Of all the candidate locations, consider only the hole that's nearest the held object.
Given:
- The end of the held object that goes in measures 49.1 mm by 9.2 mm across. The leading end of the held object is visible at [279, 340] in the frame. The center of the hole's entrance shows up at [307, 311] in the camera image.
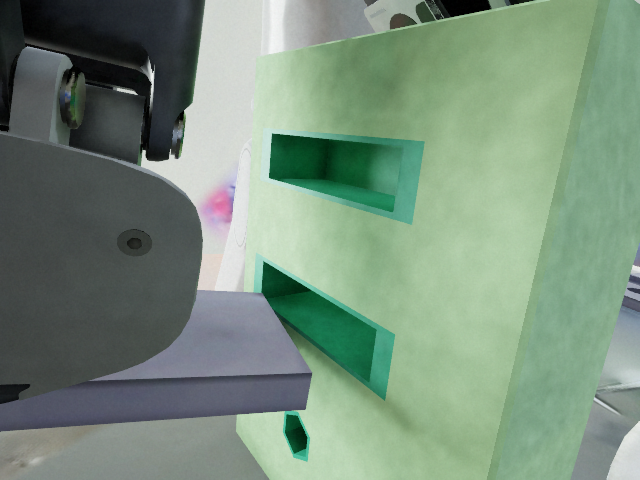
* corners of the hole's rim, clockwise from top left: [263, 260], [376, 329], [369, 382], [260, 299]
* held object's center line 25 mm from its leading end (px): [184, 341]
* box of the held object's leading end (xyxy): [258, 292, 312, 409]
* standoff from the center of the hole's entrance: 7.9 mm
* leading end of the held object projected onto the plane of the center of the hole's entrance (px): [303, 334]
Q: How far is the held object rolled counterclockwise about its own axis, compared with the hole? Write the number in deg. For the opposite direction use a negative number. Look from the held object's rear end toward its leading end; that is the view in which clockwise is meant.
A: 0
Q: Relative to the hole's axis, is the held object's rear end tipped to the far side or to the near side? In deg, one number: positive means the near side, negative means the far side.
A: -11
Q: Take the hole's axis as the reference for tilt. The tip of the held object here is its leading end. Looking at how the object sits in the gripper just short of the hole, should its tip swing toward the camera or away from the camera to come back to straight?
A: Its tip should swing 11° away from the camera.
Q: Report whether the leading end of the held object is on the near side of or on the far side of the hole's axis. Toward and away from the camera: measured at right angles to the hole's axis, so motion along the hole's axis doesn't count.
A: far side
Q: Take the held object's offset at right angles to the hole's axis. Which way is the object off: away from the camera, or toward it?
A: away
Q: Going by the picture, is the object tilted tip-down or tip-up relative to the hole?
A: tip-down
